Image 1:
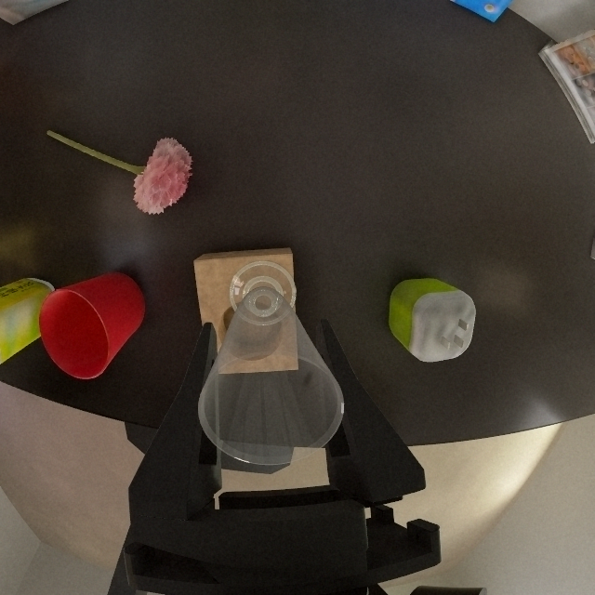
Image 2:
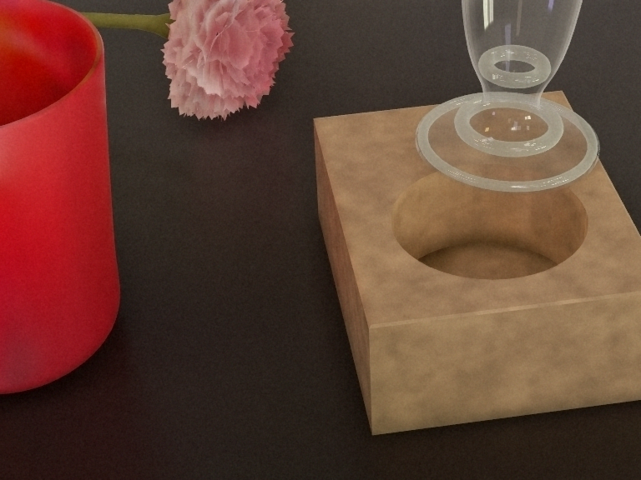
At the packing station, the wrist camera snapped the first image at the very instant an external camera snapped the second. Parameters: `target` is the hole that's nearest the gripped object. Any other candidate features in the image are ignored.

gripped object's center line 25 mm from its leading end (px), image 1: (263, 303)
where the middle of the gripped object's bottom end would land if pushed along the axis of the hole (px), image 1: (262, 293)
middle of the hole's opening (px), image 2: (488, 218)
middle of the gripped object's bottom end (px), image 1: (262, 293)
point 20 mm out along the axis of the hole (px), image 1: (248, 342)
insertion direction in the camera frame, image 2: [0.04, 0.80, 0.60]
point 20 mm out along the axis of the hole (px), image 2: (490, 157)
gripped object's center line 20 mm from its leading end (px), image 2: (513, 84)
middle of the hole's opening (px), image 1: (250, 331)
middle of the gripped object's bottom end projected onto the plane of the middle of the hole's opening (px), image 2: (506, 149)
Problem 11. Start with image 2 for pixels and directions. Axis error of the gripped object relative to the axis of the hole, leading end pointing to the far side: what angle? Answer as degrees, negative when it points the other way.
-1.1
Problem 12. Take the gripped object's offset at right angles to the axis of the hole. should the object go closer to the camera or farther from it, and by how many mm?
closer to the camera, 34.6 mm
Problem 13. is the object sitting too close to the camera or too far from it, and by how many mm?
too far from the camera, 34.6 mm
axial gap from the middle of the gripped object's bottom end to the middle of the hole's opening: 0.18 cm
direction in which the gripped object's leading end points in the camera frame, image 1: [-0.13, -0.28, 0.95]
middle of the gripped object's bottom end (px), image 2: (506, 144)
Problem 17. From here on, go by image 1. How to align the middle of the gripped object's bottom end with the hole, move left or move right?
left
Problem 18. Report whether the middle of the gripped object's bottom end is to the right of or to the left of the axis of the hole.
right
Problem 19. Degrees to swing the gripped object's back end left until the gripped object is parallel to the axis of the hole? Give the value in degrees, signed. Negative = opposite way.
3.2
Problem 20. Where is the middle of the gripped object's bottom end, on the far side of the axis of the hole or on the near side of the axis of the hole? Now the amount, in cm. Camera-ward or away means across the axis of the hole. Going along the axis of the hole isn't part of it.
near side, 3.46 cm
